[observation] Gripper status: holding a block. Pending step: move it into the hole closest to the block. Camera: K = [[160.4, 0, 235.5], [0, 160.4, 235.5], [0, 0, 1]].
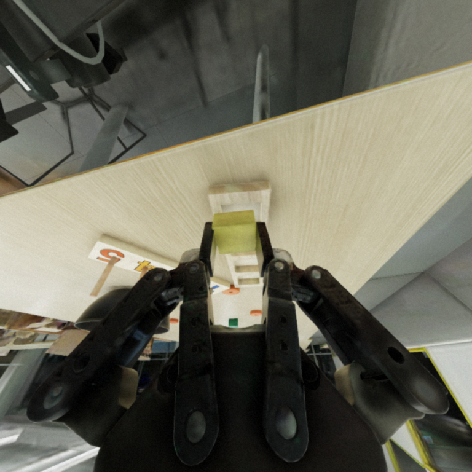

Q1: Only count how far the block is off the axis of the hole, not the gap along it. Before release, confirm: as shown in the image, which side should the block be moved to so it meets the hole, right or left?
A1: Right

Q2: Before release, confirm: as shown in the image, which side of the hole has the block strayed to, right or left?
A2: Left

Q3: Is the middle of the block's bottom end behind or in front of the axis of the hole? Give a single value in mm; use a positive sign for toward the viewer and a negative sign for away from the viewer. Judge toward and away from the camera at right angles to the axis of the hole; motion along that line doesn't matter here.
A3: 14.0

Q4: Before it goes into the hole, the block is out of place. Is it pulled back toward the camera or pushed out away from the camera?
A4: Pulled back

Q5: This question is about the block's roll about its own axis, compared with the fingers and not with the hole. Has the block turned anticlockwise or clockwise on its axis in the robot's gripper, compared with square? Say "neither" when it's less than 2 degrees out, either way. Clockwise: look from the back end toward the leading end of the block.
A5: anticlockwise

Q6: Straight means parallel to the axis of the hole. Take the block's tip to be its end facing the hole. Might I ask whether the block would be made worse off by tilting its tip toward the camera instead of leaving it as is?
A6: No

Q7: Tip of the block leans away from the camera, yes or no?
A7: Yes

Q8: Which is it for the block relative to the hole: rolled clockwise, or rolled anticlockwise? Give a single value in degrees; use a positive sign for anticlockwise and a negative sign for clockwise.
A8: 1

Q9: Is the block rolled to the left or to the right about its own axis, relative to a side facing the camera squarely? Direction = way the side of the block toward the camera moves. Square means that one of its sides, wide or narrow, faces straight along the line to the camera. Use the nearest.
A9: left
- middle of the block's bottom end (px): (235, 225)
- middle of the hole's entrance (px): (241, 218)
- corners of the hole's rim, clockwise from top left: (218, 205), (262, 201), (261, 229), (224, 232)
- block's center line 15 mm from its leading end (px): (235, 238)
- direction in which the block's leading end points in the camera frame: [-0.02, -0.71, 0.71]
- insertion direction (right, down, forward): [-0.02, -0.78, 0.62]
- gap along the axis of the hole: 21.8 mm
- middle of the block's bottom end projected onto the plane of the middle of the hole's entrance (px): (235, 208)
